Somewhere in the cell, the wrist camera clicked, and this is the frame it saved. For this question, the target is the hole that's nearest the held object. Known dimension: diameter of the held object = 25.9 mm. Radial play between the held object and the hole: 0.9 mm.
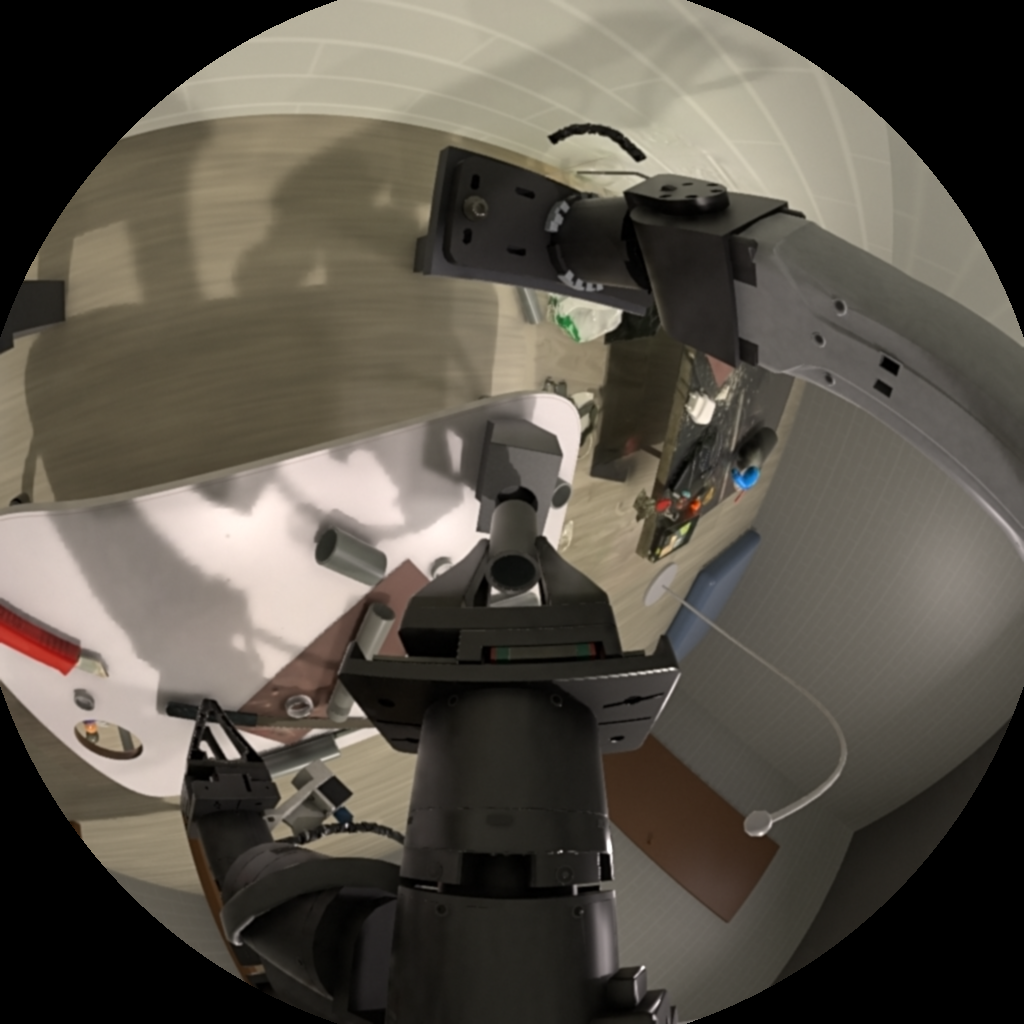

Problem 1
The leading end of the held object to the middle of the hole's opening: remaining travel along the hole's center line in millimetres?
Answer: 22 mm
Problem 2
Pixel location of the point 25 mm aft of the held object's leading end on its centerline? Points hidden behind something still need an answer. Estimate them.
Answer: (513, 543)
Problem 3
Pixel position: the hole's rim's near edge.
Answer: (516, 485)
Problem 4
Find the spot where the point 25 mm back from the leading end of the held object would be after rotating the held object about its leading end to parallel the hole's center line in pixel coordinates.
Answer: (514, 543)
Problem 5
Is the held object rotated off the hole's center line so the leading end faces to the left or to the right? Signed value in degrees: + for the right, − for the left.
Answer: +1
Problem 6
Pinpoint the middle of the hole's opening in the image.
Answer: (516, 505)
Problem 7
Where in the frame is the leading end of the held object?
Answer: (514, 519)
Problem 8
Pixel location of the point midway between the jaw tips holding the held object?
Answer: (514, 545)
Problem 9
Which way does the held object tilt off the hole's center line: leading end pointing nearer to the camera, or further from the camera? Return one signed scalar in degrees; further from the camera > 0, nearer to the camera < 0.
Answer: 0
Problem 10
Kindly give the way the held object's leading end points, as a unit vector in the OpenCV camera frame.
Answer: [0.02, -0.48, 0.88]
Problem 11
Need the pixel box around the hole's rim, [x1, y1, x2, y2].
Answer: [494, 485, 538, 524]
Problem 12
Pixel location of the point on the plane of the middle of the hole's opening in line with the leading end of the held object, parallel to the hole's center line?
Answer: (514, 502)
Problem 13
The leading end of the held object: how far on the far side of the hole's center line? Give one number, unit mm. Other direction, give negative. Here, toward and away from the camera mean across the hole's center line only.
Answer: -2
